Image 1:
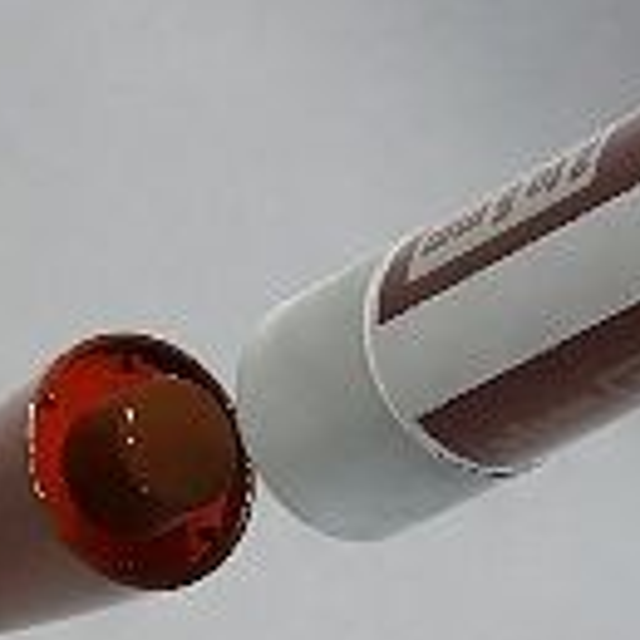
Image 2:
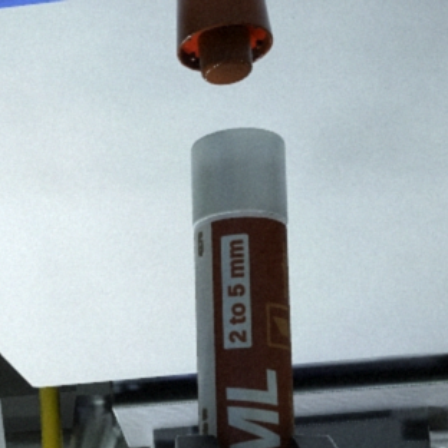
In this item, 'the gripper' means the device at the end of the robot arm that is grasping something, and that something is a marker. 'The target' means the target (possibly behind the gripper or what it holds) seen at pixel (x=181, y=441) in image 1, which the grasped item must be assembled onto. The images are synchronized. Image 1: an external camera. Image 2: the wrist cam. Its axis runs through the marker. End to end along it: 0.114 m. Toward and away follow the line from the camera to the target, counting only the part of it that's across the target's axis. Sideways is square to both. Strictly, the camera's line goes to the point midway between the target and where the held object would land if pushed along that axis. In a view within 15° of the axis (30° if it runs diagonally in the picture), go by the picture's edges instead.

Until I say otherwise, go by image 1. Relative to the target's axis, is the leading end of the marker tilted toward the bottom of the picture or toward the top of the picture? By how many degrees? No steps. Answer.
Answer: 2° down

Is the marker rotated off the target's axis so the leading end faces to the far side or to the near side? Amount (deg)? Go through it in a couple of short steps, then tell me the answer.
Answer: If it were straight, the marker would be seen about 36° from end-on
It's seen about 40° from end-on
Its tail end leans 40 - 36 = 4° to the far side, so its leading end points to the near side
=> 4° to the near side

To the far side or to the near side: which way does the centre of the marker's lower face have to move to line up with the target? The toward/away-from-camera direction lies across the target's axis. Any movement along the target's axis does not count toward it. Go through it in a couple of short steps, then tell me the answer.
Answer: Image 1: leading end at (340, 420), target at (181, 441)
Image 2: leading end at (237, 146), target at (227, 74)
Let g be the gap along the axis, d the offset away from image 1's camera, and s the offset downward in image 1
s ≈ 3.5 mm
In image 1 it looks 10.5 mm out along the axis: 0.57 g + 0.82 d - 0.01 s = 10.5
In image 2 it looks 13.3 mm out along the axis: 0.89 g - 0.2 d - 0.4 s = 13.3
Solving: g = 16.8 mm, d = 1.2 mm
=> Near side
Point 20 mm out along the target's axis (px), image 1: (332, 367)
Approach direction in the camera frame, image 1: [-0.54, 0.18, 0.82]
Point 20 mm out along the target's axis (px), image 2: (236, 170)
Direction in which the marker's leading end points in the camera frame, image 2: [-0.01, -0.99, 0.13]
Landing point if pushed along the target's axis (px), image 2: (229, 65)
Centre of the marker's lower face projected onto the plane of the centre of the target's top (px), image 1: (214, 480)

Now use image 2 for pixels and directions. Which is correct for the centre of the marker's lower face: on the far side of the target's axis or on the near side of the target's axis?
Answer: Near side

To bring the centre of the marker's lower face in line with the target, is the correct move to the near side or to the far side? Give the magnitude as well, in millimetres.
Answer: 3.6 mm to the far side
